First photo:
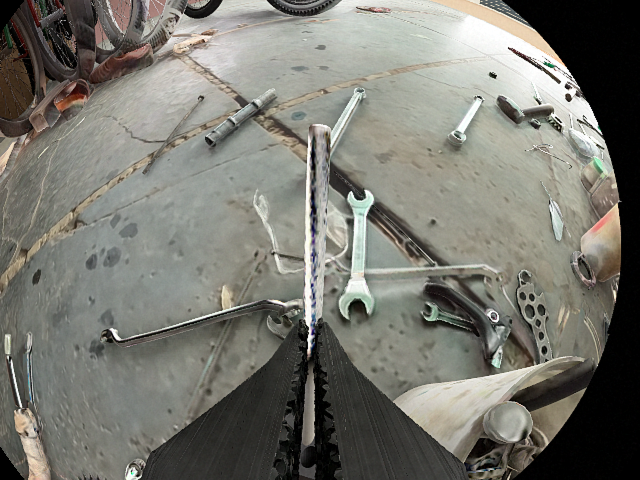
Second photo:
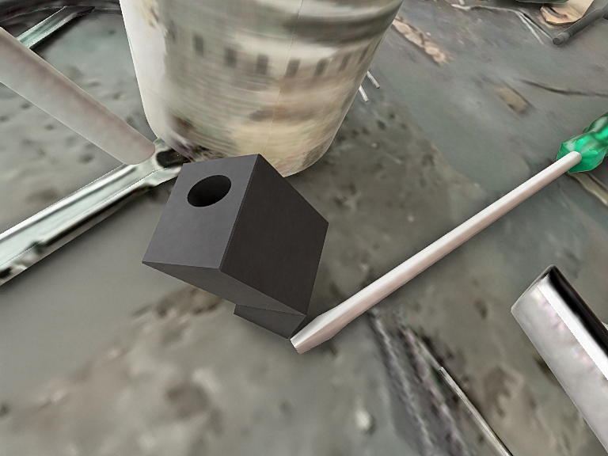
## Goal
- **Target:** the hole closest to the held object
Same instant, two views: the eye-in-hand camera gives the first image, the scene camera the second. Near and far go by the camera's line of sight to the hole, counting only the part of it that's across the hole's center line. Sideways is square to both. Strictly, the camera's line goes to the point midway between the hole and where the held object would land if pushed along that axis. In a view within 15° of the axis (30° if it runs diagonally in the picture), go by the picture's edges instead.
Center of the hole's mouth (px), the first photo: (309, 456)
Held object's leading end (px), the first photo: (308, 437)
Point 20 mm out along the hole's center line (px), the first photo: (309, 442)
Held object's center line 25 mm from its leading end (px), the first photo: (309, 414)
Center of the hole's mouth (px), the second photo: (208, 190)
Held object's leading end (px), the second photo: (140, 155)
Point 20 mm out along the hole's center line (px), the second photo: (153, 150)
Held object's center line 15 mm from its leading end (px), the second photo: (84, 115)
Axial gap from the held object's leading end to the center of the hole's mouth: 21.0 mm
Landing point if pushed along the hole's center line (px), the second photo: (199, 196)
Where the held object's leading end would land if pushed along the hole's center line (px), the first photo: (308, 452)

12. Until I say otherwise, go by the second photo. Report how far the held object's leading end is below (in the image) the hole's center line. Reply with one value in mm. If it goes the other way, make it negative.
2.9

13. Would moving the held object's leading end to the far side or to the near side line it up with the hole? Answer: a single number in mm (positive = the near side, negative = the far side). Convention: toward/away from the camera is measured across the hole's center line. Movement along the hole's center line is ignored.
1.9

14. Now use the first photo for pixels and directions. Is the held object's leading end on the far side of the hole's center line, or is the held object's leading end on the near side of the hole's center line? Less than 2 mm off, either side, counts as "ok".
Far side

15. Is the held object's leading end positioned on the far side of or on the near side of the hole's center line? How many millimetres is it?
3.4 mm to the far side
